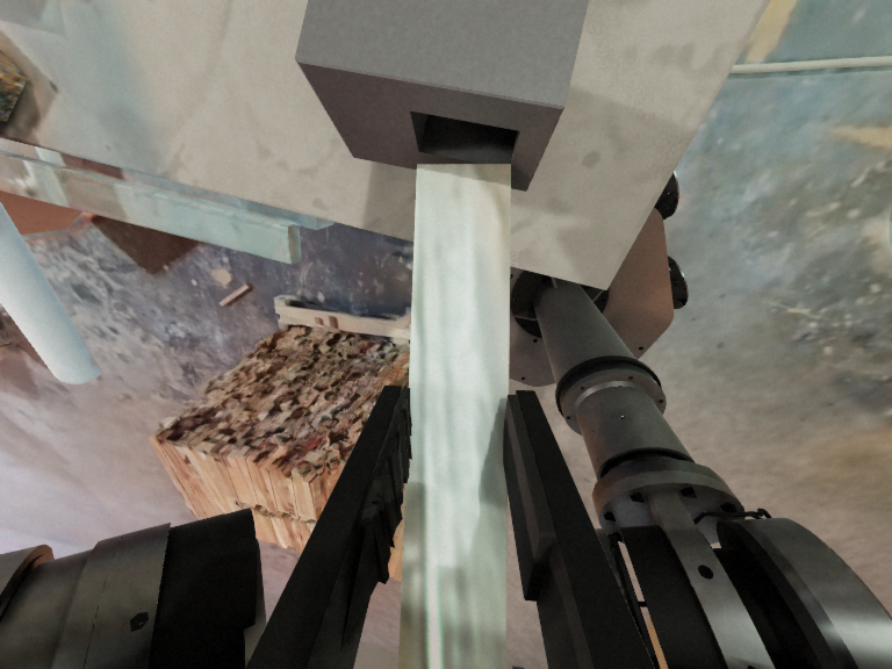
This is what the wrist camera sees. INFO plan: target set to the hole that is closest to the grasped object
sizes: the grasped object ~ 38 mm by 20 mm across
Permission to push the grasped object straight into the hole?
Not yet. Swing the grasped object's rear end 10.9° left and 5.1° farther from the camera, pivoting on its leading end. Move the grasped object 3.0 mm left and 16.1 mm closer to the camera. Then slide it straight in.
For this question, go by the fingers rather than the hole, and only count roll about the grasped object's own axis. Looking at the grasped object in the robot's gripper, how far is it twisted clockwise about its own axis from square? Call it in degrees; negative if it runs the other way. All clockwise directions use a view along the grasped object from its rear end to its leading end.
0.5
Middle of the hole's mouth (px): (464, 142)
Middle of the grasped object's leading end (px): (463, 179)
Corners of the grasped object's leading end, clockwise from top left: (416, 163), (511, 163), (503, 193), (423, 193)
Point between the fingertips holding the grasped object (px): (457, 421)
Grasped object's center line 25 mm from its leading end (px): (461, 234)
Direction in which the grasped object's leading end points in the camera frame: [0.03, -1.00, 0.07]
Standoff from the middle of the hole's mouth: 4.5 mm
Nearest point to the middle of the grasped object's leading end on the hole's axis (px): (461, 154)
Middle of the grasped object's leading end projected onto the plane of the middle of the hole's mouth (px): (465, 169)
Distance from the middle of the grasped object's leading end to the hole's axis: 16.4 mm
